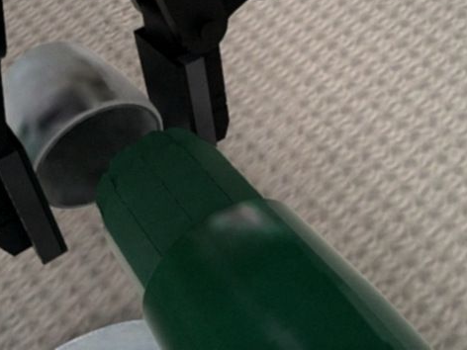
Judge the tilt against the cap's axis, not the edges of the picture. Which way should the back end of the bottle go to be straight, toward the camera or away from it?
Away from the camera, by 11°.
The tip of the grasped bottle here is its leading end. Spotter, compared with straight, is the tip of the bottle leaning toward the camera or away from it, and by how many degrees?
Away from the camera, 11°
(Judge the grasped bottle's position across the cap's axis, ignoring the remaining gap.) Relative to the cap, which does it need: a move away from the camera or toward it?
away
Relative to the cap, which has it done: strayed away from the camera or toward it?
toward
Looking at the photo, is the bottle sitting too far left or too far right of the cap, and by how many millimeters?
Too far right, 7.3 mm
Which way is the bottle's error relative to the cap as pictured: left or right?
Right
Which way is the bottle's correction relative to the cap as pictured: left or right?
Left
